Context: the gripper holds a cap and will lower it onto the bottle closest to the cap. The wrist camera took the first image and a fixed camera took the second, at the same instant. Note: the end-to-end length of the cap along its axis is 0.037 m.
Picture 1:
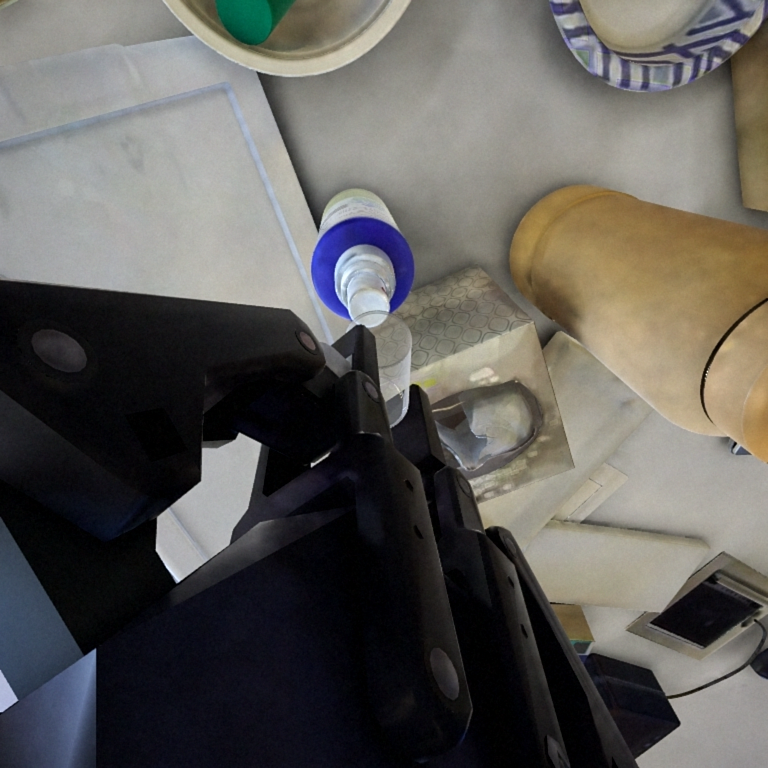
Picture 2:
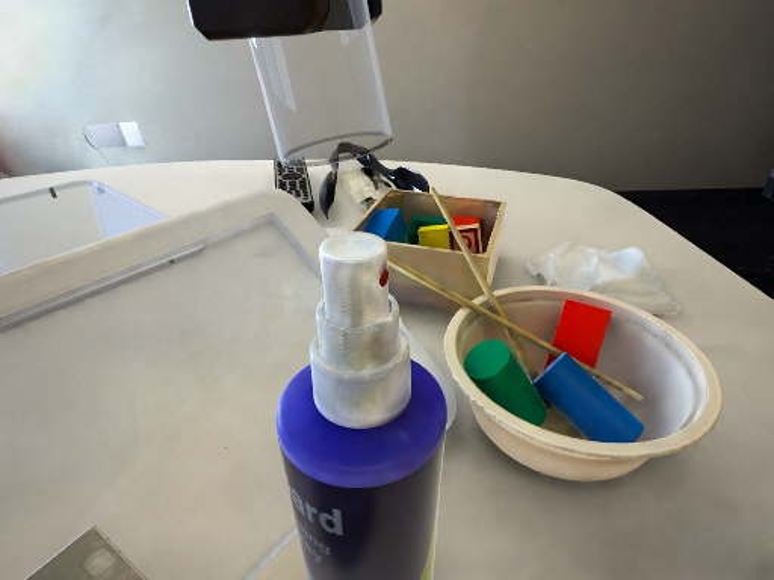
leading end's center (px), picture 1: (378, 340)
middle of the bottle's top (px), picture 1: (369, 308)
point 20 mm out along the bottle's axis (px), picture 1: (372, 327)
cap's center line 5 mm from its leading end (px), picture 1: (377, 347)
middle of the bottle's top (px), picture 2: (353, 244)
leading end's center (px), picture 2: (336, 149)
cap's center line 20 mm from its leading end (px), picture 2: (311, 38)
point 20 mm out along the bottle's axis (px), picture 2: (348, 159)
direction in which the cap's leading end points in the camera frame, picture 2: [0.17, 0.86, 0.49]
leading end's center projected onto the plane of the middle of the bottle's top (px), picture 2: (343, 251)
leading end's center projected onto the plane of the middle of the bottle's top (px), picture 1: (374, 317)

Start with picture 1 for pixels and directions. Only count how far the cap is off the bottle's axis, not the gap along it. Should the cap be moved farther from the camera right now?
No

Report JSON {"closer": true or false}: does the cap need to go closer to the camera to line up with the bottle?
{"closer": true}

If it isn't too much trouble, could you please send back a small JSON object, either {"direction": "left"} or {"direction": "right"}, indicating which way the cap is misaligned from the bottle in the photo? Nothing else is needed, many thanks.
{"direction": "right"}

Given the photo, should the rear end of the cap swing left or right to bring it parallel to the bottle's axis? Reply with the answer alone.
right

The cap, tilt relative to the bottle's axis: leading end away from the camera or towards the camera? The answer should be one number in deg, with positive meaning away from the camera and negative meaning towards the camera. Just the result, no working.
-6

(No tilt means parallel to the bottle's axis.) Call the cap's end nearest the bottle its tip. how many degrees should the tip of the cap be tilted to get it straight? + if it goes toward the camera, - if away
-6°

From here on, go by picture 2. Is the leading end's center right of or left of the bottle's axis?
left

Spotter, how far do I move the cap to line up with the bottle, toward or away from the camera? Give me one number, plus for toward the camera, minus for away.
-3.4 mm
